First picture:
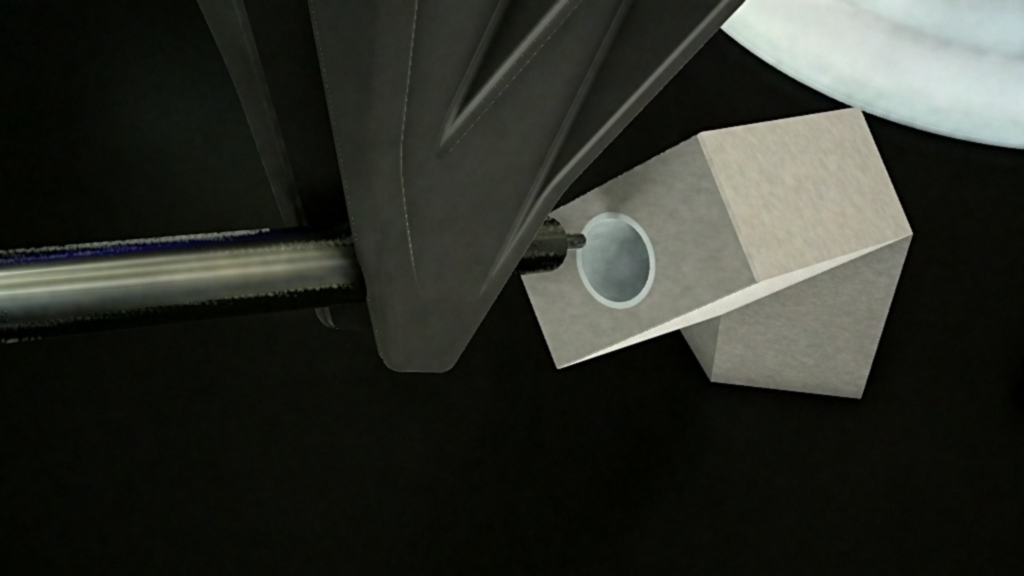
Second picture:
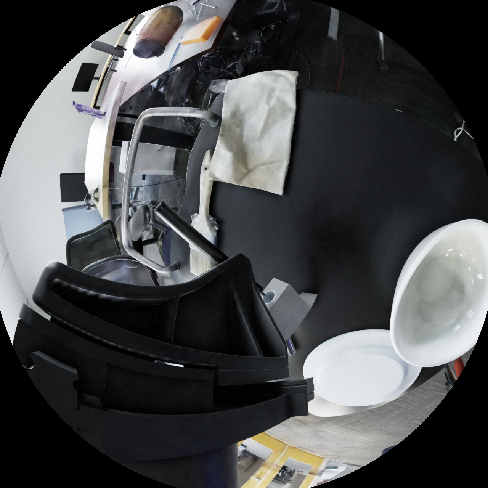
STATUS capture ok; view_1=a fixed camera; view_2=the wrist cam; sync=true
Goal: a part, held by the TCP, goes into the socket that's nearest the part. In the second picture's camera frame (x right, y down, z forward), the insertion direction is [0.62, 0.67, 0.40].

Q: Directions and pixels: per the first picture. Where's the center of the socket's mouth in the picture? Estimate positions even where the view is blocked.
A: (615, 260)
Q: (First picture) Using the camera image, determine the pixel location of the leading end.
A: (583, 240)
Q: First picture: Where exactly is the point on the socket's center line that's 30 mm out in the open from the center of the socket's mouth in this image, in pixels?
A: (482, 294)
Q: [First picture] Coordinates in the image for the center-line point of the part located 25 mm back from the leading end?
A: (472, 250)
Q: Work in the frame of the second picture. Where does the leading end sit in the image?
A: (265, 295)
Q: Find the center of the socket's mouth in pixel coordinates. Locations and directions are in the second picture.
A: (268, 297)
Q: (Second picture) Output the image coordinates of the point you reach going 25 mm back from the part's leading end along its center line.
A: (246, 281)
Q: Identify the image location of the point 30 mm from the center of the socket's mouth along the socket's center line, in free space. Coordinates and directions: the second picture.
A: (247, 277)
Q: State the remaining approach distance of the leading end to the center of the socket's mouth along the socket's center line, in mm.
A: 7.2 mm
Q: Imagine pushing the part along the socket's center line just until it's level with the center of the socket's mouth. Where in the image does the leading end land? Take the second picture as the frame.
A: (269, 299)
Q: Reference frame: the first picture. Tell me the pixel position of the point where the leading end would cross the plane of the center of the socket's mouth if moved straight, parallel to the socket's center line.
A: (612, 233)
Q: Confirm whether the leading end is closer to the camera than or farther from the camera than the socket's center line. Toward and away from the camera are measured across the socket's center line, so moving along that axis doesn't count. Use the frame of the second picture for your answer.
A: closer
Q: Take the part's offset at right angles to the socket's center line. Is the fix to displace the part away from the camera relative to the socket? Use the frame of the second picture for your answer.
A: Yes
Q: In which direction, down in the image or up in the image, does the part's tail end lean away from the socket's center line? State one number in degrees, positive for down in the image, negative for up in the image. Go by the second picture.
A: 3
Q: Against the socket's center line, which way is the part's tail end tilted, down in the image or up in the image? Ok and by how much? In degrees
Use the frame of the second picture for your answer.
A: 3° down
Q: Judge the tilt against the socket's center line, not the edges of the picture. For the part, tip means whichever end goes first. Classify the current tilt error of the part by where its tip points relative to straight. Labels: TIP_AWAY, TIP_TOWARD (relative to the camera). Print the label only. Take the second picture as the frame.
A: TIP_AWAY
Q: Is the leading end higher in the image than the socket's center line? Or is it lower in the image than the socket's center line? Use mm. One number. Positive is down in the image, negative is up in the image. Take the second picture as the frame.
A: 1.0
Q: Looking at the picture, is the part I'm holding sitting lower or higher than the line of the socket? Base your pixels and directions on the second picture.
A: lower
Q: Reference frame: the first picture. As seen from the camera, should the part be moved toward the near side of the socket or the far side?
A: far
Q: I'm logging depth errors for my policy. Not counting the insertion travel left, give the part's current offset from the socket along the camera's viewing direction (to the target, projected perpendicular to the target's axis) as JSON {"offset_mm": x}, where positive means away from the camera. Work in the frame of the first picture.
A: {"offset_mm": -0.8}
